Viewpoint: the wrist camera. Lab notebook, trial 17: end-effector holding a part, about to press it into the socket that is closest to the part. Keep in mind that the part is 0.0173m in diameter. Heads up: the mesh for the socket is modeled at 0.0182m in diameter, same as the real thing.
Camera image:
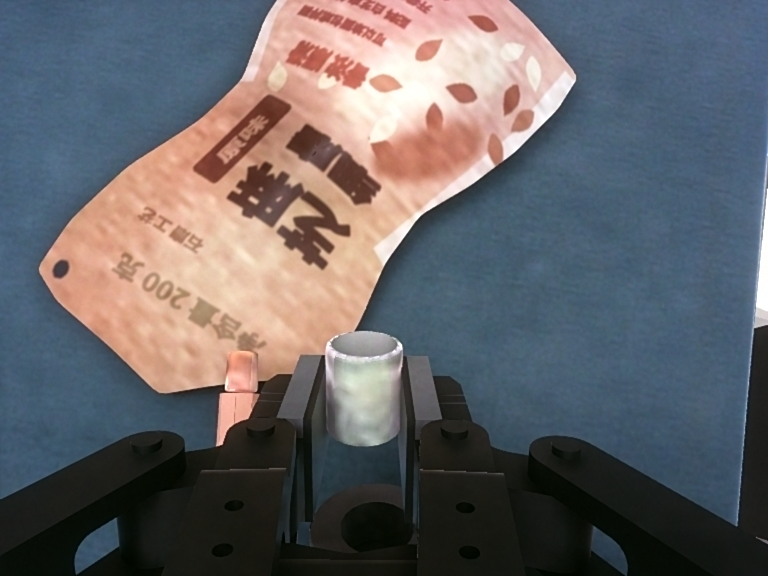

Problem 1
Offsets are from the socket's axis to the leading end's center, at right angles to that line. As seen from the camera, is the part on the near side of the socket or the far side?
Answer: far
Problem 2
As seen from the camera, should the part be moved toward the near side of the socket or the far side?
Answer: near
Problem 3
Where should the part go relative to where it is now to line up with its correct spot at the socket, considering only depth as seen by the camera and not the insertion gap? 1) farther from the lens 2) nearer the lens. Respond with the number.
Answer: 2
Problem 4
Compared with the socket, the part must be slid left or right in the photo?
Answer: Right
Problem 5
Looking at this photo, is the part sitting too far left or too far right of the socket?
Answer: It's sitting too far left.
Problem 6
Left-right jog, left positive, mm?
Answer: -3 mm
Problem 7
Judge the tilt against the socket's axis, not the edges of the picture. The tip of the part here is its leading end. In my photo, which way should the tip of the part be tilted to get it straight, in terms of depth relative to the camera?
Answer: Away from the camera
